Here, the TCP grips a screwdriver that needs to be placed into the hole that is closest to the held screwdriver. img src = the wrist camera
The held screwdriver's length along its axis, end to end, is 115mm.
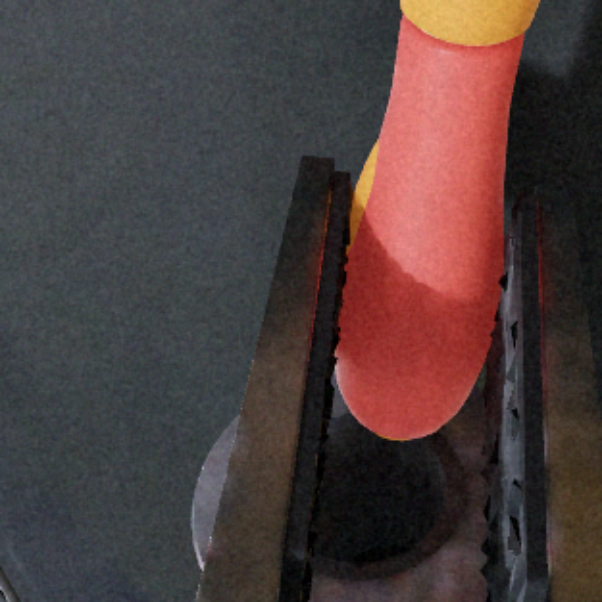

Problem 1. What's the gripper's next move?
Tilt the screwdriver's rear end 13° left and 3° towards the camera, pivoting on its leading end. Shift the screwdriver 6.1 mm left and 1.4 mm towards the camera. Then slide it straight in.
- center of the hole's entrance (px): [362, 490]
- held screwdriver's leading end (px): [394, 425]
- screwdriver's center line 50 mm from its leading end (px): [446, 122]
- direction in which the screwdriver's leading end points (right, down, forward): [-0.08, 0.78, 0.62]
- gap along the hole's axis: 11.7 mm
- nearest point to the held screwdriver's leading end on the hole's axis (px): [352, 441]
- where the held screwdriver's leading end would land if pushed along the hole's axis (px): [402, 475]
